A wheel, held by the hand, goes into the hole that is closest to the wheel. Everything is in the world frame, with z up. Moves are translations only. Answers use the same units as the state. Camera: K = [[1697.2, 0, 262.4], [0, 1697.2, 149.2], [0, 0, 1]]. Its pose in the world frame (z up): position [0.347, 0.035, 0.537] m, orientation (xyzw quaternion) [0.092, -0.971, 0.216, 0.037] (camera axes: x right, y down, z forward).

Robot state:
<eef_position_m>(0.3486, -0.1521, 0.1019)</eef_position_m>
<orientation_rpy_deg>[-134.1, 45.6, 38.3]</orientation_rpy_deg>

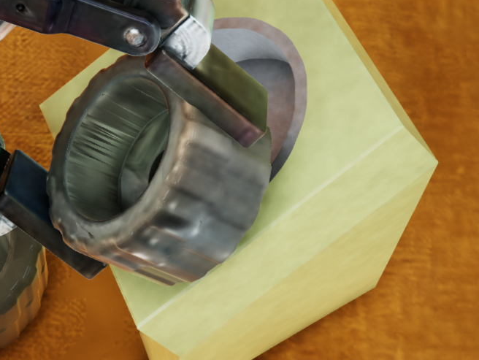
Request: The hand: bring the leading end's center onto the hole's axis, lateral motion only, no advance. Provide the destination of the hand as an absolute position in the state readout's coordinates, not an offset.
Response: (0.3558, -0.1773, 0.0964)
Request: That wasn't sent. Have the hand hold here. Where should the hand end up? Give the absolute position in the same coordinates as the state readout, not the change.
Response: (0.3486, -0.1521, 0.1019)
